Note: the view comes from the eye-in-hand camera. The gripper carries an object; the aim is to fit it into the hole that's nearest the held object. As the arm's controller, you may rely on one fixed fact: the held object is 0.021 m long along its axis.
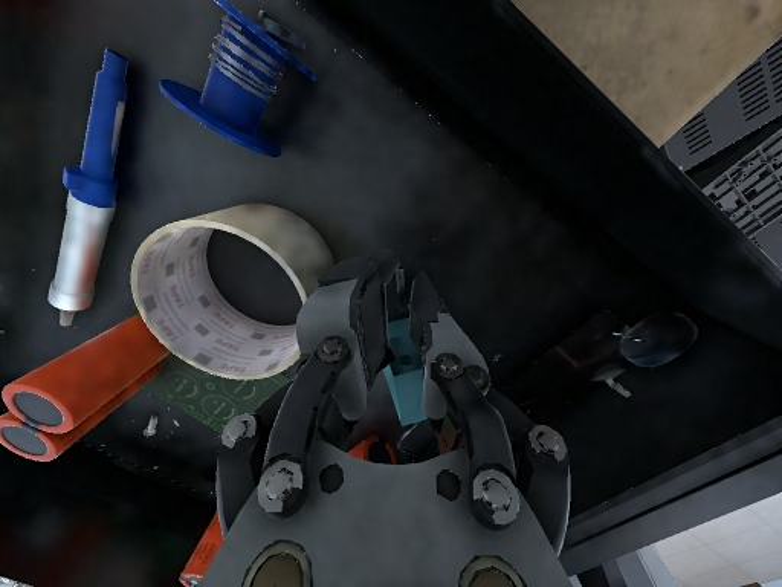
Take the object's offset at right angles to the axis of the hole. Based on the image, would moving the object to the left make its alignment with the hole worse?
No
